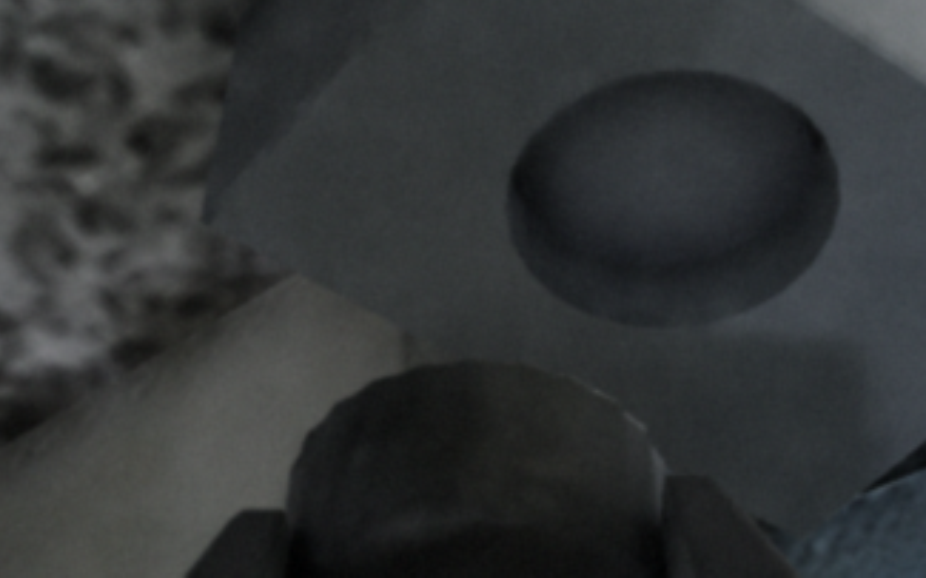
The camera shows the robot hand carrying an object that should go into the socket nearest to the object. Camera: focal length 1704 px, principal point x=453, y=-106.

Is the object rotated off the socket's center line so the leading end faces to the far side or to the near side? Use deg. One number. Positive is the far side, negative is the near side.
1.2
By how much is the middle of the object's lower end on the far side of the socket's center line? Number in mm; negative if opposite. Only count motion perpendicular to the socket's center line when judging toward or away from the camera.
-2
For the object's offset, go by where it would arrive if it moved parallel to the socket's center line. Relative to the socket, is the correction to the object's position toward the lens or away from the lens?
Away from the lens
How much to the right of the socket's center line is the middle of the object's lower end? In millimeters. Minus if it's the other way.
-16
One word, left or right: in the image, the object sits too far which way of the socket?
left
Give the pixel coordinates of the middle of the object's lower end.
x=478, y=492
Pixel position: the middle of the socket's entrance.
x=672, y=205
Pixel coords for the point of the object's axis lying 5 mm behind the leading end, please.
x=478, y=553
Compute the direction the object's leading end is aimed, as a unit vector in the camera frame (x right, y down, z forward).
[0.01, -0.48, 0.88]
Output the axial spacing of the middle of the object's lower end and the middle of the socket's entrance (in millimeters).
30 mm
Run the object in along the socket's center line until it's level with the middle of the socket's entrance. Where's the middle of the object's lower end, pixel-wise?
x=475, y=202
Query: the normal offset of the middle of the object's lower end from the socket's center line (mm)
16 mm
